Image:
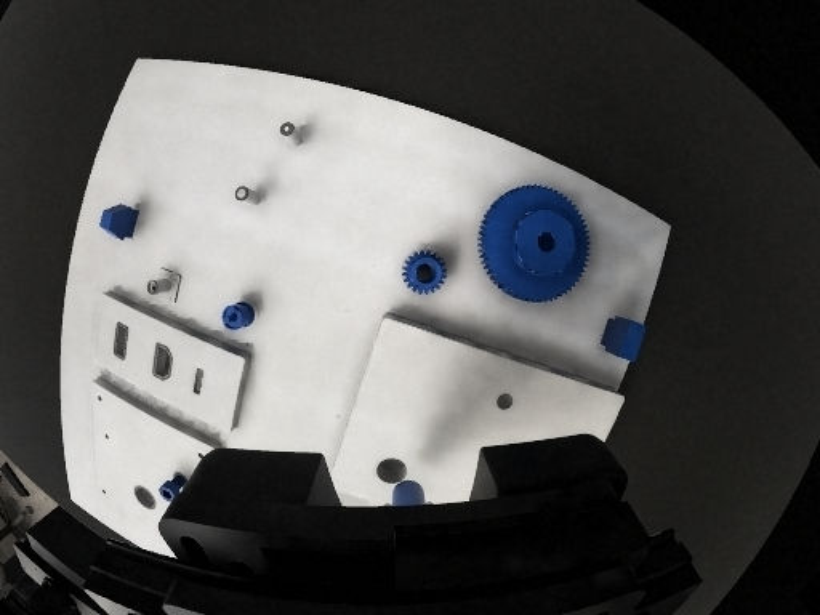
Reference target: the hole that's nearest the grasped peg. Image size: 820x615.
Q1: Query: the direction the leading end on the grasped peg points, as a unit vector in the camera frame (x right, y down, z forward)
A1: [-0.02, 0.12, 0.99]
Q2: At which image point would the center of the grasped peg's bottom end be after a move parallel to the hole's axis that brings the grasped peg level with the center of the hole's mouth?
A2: (407, 471)
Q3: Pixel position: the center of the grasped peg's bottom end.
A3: (408, 494)
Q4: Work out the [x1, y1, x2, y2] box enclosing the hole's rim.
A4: [376, 458, 407, 483]
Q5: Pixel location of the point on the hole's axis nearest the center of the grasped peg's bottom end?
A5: (391, 494)
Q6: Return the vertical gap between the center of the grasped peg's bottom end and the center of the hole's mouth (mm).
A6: 22.2
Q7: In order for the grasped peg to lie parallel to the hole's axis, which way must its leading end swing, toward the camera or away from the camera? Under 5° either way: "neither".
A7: Toward
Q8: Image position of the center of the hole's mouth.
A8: (391, 471)
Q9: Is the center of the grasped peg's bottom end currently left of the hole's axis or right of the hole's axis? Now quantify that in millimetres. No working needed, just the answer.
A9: 8.6 mm right
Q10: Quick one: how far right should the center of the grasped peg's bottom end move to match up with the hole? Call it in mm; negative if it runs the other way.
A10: -8.6
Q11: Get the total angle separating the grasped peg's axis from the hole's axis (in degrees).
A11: 13
